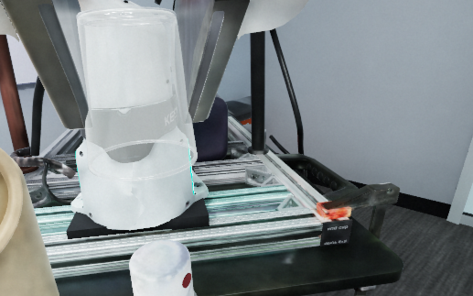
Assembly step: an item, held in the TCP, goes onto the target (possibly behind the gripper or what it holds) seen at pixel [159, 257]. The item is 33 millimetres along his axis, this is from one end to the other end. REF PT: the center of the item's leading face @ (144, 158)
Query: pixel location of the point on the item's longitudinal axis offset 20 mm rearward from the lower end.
(134, 77)
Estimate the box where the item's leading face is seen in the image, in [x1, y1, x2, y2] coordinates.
[87, 142, 197, 182]
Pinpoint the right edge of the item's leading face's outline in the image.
(196, 153)
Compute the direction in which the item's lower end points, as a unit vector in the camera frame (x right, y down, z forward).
[0.04, 0.92, 0.38]
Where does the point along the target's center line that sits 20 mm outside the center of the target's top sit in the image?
(152, 195)
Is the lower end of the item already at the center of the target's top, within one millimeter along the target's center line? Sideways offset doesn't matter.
no
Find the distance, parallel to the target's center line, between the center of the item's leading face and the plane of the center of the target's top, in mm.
29.7 mm
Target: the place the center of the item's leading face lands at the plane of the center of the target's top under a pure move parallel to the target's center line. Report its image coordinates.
(156, 253)
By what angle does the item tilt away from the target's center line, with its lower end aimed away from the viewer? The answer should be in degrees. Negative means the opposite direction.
1
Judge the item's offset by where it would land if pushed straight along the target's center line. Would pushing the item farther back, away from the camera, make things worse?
Yes
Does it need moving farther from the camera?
No.
